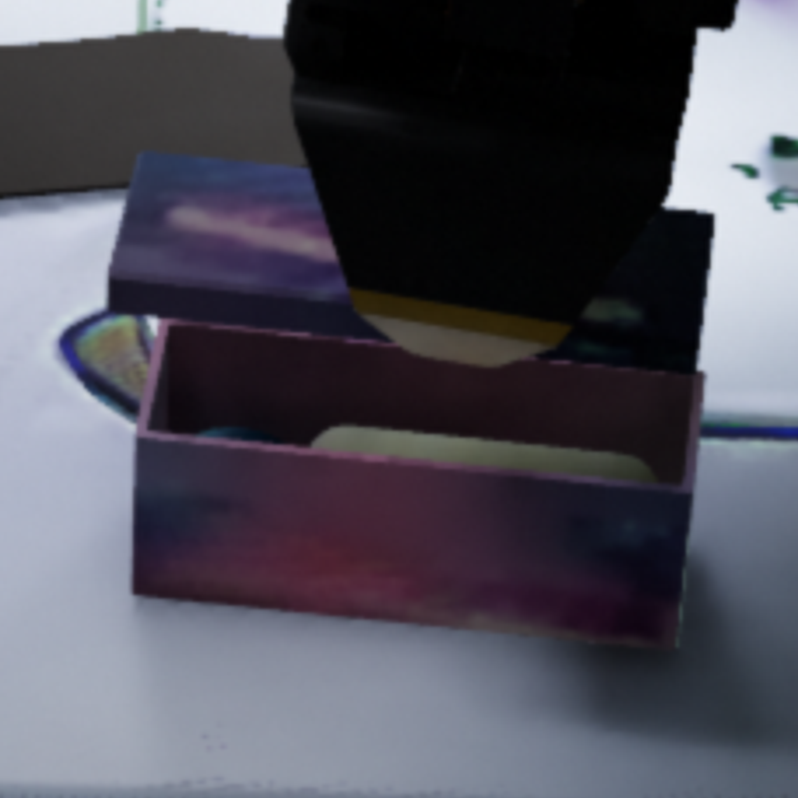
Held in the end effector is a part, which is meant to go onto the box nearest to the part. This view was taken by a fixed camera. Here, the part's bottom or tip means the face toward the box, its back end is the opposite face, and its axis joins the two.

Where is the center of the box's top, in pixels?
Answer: (422, 404)
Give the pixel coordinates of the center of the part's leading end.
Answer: (413, 279)
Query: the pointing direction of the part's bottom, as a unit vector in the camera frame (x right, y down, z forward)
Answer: [-0.08, 0.79, 0.61]
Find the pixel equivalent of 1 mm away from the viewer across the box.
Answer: 3.7
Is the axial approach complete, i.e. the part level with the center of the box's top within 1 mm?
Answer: No
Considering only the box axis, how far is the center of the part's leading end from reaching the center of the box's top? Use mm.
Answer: 27 mm
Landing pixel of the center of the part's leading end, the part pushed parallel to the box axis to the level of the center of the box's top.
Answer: (405, 405)
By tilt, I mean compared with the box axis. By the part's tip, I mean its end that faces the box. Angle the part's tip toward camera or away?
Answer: away
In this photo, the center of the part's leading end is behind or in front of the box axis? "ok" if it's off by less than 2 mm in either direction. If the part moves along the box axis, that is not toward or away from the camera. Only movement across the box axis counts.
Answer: ok
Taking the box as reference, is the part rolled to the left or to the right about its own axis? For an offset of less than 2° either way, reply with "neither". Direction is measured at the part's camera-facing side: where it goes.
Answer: neither
